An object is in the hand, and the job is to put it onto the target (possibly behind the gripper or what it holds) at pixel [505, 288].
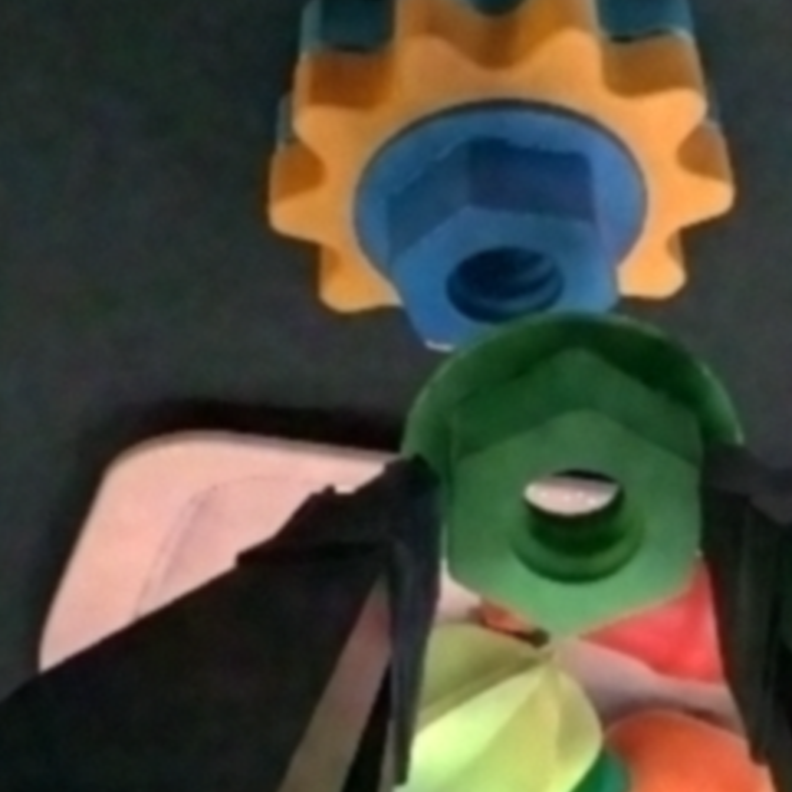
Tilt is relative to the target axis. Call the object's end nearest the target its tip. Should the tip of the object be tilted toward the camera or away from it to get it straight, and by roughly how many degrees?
Toward the camera, 23.3°

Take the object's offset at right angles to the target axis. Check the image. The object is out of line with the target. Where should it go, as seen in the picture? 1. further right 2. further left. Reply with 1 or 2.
2
